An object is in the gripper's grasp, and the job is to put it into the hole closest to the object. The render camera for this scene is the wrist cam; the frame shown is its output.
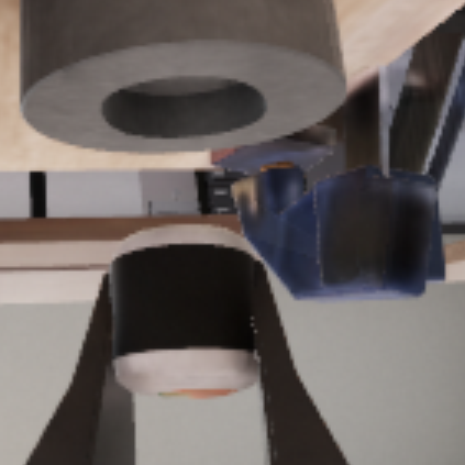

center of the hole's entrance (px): (184, 110)
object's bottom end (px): (184, 241)
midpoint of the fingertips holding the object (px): (189, 280)
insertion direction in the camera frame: [-0.05, -0.99, 0.16]
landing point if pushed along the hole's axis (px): (177, 127)
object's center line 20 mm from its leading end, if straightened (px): (189, 329)
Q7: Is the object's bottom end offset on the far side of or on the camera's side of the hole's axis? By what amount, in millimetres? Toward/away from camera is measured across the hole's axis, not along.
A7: Can't tell exactly from this view: somewhere between 6.0 mm to the far side and 16.0 mm to the far side. A closer look or another angle would help.
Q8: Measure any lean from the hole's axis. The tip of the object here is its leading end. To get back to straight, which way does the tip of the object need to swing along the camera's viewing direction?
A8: Toward the camera
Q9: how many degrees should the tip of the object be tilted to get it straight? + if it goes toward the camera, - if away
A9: +10.3°
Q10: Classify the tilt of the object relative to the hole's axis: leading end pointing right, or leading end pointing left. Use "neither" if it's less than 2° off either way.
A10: neither
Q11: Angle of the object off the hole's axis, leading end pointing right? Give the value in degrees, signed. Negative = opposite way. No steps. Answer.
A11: 0.9
